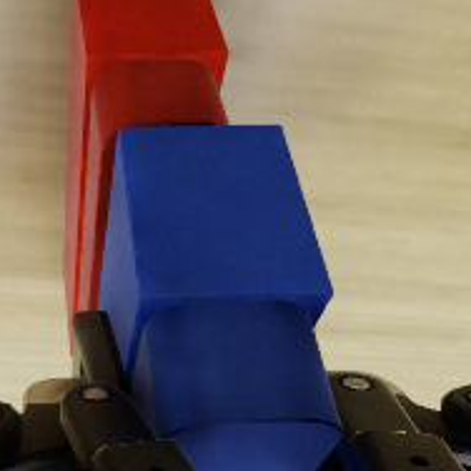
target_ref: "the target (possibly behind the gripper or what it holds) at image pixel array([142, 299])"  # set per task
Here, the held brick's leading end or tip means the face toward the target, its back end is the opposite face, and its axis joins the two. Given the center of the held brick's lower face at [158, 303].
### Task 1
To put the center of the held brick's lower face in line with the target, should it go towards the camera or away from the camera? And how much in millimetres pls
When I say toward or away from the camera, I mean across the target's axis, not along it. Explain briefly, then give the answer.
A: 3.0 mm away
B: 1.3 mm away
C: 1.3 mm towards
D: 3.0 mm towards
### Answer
Leading end at [158, 303], target at [142, 299]
Gap along the axis ≈ 3.7 mm
Pushed straight on, it lands at [156, 291]
Its miss has a component of 6.5 px towards the camera
Scale that way ≈ 2.17 px/mm
Offset = 6.5 / 2.17 = 3.0 mm
=> A
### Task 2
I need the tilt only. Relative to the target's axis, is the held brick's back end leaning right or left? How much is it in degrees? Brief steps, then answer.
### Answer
Leading end at [158, 303]
30 mm back along its center line: [174, 413]
If it were straight, that would be at [178, 410]
The difference has a component of 4.2 px left
At about 4.39 px/mm, that's 4.2 / 4.39 = 1.0 mm
Its back end leans asin(1.0 / 30) = 2° that way, so its leading end points right
=> left, 2°
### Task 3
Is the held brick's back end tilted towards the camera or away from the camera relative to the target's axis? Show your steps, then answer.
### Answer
Leading end at [158, 303]
30 mm back along its center line: [174, 413]
If it were straight, that would be at [178, 410]
The difference has a component of 2.4 px away from the camera
At about 1.93 px/mm, that's 2.4 / 1.93 = 1.2 mm
Its back end leans asin(1.2 / 30) = 2° that way, so its leading end points towards the camera
=> away
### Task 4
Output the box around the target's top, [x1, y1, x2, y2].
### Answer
[78, 119, 245, 410]
